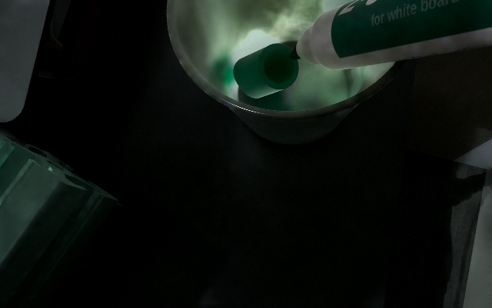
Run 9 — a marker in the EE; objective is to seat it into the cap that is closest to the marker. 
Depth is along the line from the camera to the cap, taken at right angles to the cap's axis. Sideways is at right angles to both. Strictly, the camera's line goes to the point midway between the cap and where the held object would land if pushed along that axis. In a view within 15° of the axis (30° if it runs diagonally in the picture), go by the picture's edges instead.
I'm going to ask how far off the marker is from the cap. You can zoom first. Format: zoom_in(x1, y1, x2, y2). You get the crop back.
zoom_in(240, 10, 360, 130)
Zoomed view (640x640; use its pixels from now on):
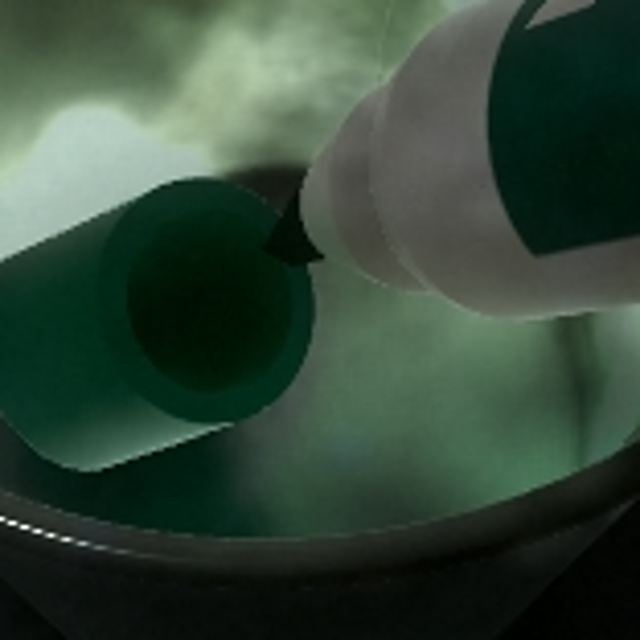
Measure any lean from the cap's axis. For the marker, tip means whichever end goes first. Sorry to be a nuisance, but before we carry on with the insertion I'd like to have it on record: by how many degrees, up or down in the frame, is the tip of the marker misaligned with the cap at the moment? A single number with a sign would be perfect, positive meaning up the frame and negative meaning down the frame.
+4°
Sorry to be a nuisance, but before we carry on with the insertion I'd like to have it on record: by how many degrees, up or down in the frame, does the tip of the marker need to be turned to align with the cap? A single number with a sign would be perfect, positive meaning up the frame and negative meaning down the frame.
-4°
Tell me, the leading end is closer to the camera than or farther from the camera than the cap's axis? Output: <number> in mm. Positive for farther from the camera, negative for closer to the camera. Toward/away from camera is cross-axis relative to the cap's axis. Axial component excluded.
1.9
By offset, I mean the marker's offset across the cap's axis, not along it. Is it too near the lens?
No
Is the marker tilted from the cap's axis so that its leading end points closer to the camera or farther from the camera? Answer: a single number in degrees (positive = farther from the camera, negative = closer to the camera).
-1
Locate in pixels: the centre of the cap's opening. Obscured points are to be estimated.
(210, 300)
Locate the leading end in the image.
(287, 231)
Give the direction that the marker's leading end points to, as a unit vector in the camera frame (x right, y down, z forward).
[-0.42, -0.09, 0.90]
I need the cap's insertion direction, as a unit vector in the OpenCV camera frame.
[-0.39, -0.04, 0.92]
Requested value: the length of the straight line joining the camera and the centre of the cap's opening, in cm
14.1 cm
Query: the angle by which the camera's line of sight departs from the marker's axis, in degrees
33
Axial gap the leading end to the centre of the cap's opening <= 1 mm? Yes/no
no
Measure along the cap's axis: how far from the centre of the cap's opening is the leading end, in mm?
8.7 mm
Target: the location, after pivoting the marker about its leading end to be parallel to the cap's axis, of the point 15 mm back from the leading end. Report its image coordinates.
(420, 178)
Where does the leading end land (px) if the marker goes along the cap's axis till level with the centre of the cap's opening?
(221, 256)
